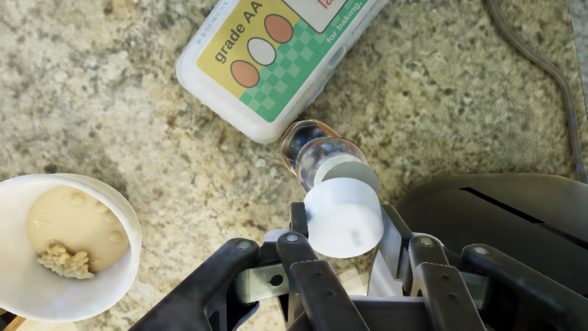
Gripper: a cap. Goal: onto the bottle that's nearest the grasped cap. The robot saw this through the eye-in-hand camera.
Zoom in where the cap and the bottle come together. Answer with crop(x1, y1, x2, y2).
crop(250, 100, 400, 250)
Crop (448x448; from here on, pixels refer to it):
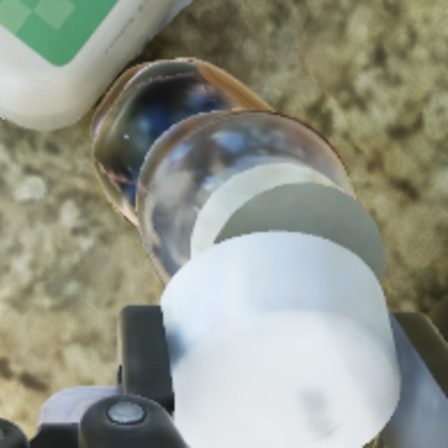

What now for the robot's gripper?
Swing the cap's tail end 8° right and 20° up in the image, pivoting on its leading end. Move the cap 7.9 mm right and 5.2 mm up in the image. Then guide it straight on.
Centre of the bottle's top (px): (296, 271)
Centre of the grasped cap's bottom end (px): (270, 320)
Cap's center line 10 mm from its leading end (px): (275, 359)
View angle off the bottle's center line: 26°
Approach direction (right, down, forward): [-0.12, -0.25, 0.96]
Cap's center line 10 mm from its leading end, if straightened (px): (285, 342)
